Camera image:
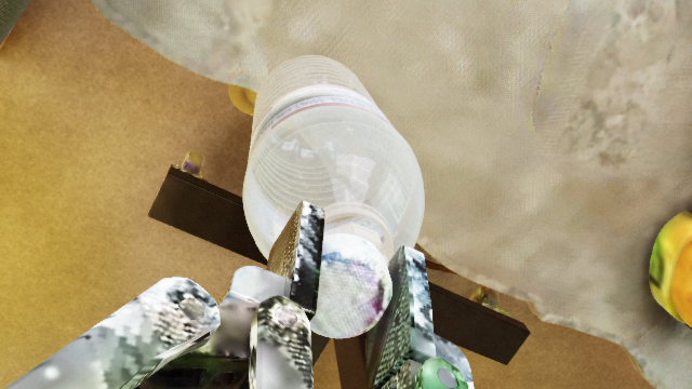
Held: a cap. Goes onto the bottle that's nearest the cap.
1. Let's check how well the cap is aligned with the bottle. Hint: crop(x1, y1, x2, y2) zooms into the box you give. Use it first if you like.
crop(250, 180, 450, 380)
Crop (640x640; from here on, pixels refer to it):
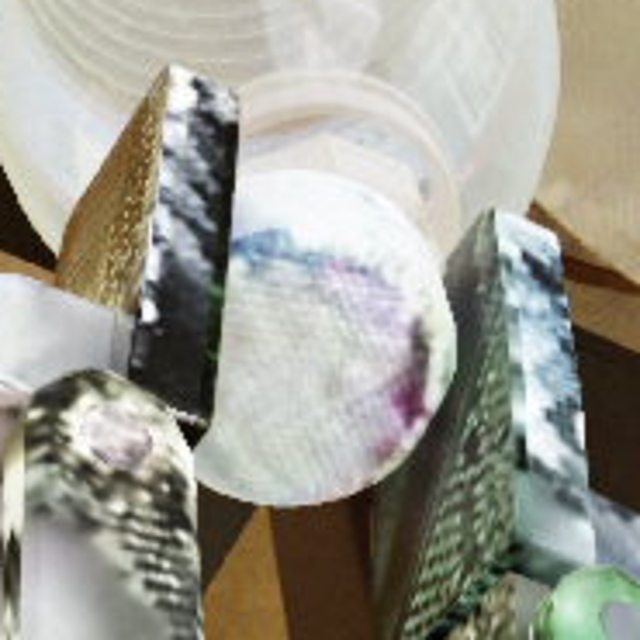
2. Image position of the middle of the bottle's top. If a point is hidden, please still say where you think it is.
(329, 282)
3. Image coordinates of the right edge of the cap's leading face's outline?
(437, 274)
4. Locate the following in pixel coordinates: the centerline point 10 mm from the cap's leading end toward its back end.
(298, 370)
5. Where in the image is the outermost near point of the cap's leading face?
(252, 173)
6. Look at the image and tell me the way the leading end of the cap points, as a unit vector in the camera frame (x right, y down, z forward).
[-0.11, -0.34, 0.93]
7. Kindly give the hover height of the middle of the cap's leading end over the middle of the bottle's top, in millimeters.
2.8
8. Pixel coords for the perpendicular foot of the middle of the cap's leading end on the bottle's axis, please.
(334, 298)
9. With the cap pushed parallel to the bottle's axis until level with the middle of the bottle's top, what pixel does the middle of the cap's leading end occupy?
(282, 295)
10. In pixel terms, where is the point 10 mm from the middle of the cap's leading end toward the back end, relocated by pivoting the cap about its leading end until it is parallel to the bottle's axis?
(299, 373)
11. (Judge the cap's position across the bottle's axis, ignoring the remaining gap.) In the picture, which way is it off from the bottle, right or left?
left
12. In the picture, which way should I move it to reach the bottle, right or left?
right
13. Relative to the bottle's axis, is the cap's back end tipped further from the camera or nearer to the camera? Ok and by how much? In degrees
1.5° nearer
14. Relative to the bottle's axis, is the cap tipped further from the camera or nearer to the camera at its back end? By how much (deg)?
1.5° nearer
